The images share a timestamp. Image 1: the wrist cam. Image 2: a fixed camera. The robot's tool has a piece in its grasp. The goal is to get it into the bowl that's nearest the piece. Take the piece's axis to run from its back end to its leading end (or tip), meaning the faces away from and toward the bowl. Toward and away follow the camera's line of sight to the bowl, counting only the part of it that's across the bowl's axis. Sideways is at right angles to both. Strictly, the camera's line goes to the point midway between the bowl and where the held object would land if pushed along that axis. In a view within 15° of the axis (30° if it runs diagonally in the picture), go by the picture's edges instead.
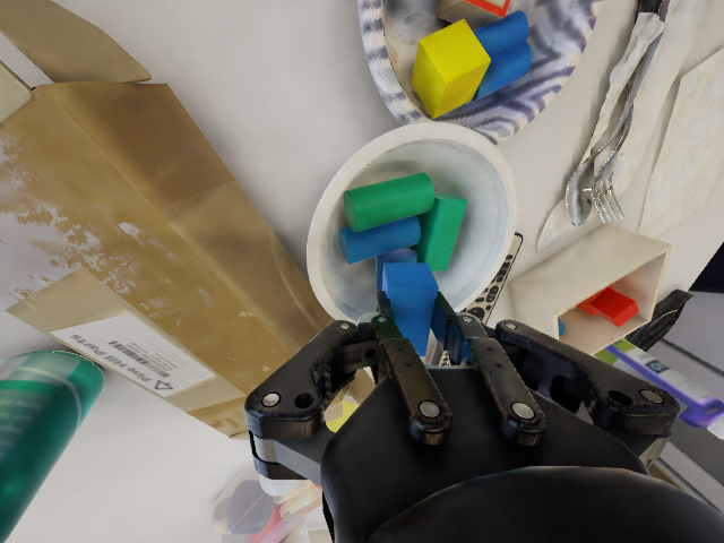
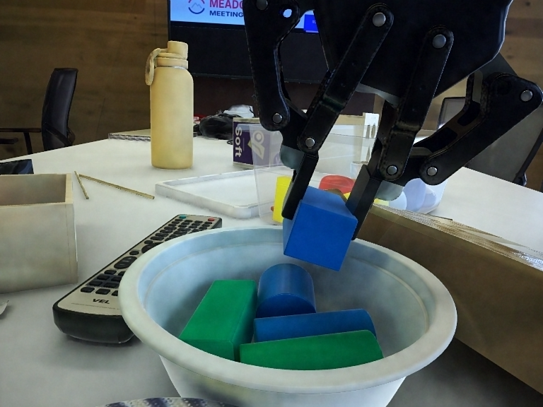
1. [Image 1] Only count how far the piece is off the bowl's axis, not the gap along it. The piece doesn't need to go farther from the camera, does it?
No, it doesn't.
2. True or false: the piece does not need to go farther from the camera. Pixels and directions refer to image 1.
True
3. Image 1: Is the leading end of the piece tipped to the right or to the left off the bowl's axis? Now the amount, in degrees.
Right, 12 degrees
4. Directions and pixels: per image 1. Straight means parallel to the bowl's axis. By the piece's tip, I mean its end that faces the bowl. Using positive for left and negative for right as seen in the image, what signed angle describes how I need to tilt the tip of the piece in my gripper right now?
12°
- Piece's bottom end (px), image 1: [401, 298]
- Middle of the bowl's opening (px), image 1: [419, 251]
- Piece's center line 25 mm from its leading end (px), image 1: [407, 321]
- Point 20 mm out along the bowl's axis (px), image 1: [434, 264]
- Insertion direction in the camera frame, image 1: [-0.27, -0.49, 0.83]
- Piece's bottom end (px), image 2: [306, 244]
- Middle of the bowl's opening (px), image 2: [286, 274]
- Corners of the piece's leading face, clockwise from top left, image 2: [282, 222], [324, 235], [339, 272], [283, 255]
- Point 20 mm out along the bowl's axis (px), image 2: [289, 236]
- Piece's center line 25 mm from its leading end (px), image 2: [320, 204]
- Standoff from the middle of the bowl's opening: 4 mm
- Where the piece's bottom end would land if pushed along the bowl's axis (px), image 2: [306, 250]
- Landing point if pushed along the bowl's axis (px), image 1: [399, 295]
